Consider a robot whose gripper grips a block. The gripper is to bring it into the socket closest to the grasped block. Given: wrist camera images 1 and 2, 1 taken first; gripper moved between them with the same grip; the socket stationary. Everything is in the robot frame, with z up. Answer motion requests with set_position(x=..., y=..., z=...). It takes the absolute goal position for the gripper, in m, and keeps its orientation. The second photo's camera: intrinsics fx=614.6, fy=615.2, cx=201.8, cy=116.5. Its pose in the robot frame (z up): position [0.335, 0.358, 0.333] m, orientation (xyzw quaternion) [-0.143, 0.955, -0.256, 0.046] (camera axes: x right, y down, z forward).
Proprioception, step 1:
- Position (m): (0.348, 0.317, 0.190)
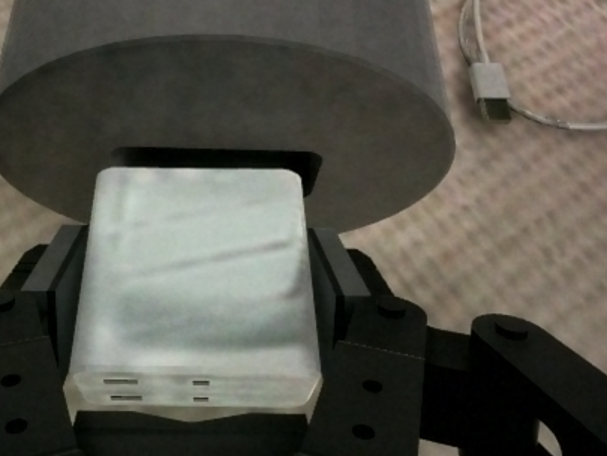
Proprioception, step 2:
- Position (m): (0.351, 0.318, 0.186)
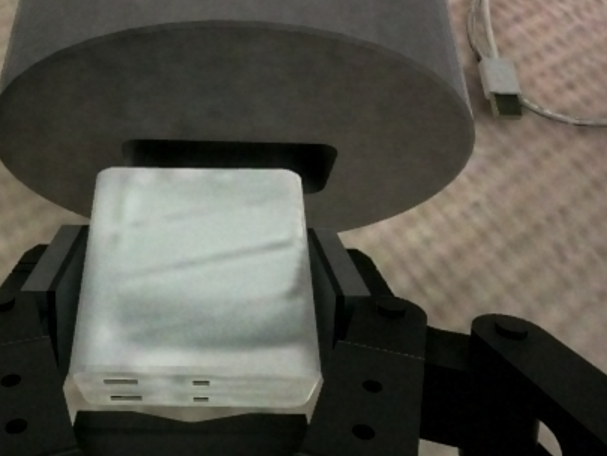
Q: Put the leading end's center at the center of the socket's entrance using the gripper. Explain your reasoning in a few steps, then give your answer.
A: Now at (0.351, 0.318, 0.186)
Move by (-0.005, -0.011, -0.003)
x: 0.351 - 0.005 = 0.346
y: 0.318 - 0.011 = 0.307
z: 0.186 - 0.003 = 0.183
=> set_position(x=0.346, y=0.307, z=0.183)

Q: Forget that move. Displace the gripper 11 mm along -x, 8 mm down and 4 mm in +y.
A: set_position(x=0.340, y=0.322, z=0.178)

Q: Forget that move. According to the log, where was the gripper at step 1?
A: (0.348, 0.317, 0.190)
